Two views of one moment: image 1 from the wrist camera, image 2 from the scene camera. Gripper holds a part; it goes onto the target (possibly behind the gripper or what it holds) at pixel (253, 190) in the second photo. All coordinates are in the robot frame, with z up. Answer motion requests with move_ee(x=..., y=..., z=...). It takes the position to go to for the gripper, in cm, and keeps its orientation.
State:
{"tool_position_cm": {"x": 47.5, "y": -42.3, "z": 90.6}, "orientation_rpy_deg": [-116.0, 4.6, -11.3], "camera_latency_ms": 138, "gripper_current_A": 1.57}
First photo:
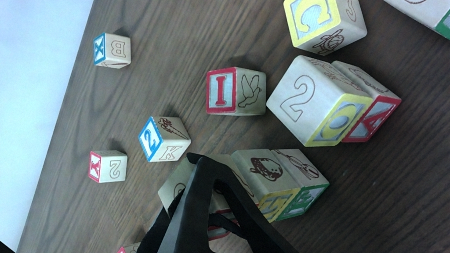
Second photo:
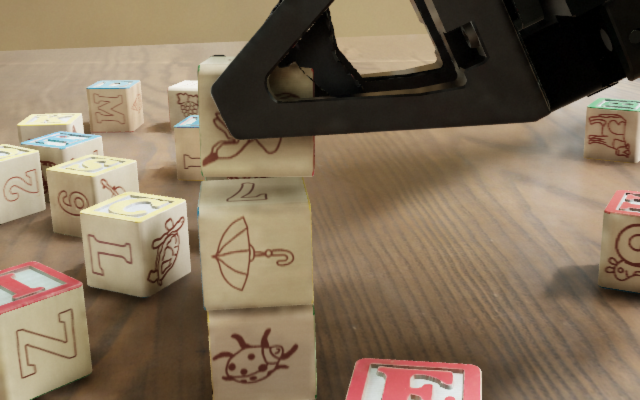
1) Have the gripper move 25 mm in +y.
move_ee(x=47.5, y=-39.8, z=90.6)

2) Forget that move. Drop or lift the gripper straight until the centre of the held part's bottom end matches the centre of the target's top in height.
move_ee(x=47.5, y=-42.3, z=89.9)
